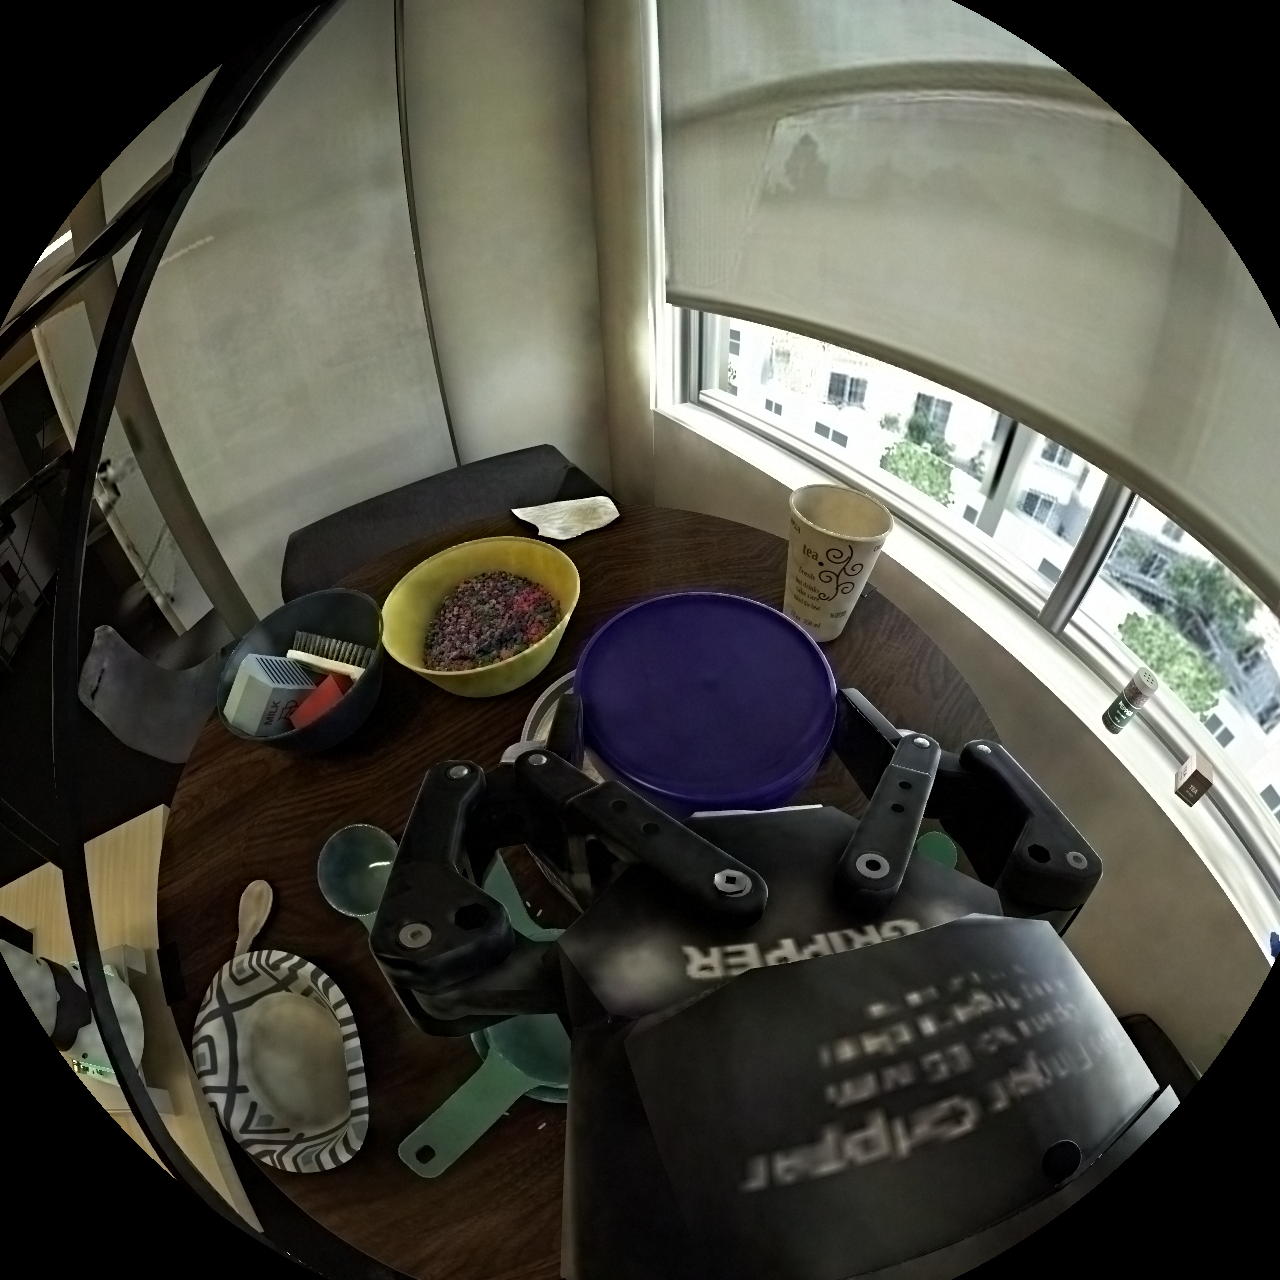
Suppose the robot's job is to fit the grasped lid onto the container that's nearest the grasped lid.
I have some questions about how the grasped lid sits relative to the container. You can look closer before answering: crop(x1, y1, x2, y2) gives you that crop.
crop(410, 430, 990, 1010)
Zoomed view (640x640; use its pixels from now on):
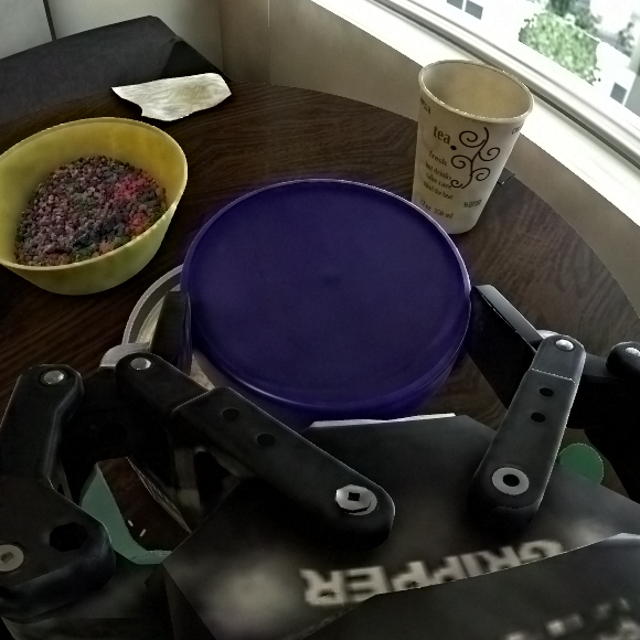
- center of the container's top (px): (243, 339)
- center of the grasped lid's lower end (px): (326, 303)
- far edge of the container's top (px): (252, 246)
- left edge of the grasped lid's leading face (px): (185, 298)
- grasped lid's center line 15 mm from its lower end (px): (330, 275)
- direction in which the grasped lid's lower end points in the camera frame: [0.02, 0.69, 0.72]
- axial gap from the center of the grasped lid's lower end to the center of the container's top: 15.1 mm
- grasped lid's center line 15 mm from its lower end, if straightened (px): (330, 274)
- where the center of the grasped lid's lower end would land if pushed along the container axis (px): (322, 329)
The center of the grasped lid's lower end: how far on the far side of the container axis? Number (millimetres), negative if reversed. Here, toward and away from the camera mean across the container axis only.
5.7
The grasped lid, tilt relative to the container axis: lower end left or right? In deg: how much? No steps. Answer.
left, 0.1 degrees
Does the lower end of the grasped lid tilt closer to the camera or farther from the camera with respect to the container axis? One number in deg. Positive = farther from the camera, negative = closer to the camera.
1.1
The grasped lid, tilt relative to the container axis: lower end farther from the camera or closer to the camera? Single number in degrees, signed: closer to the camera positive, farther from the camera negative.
-1.1
